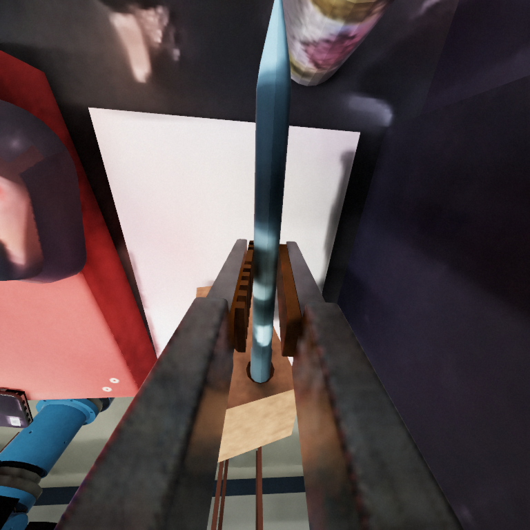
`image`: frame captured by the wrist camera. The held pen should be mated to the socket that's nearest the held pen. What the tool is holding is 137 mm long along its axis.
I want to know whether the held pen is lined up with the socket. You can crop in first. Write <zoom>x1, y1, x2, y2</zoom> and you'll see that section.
<zoom>210, 320, 330, 440</zoom>
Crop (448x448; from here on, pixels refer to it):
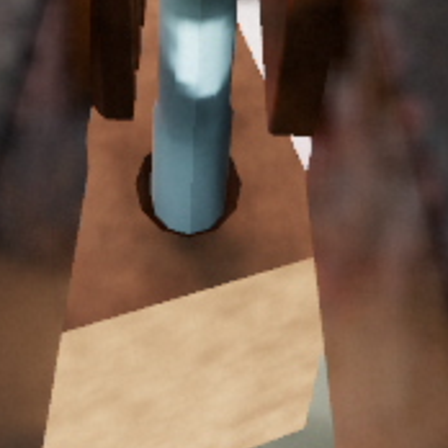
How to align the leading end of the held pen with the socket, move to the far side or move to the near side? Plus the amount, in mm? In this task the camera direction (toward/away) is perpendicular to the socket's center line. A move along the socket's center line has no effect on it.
4 mm to the far side
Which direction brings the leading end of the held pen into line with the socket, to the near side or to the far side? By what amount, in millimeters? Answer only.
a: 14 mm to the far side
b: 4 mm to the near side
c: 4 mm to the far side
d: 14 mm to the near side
c
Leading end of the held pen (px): (188, 201)
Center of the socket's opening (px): (188, 182)
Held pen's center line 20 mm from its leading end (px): (193, 106)
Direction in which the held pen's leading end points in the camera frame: [-0.04, 0.91, 0.42]
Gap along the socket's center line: 2 mm
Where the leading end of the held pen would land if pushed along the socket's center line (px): (188, 209)
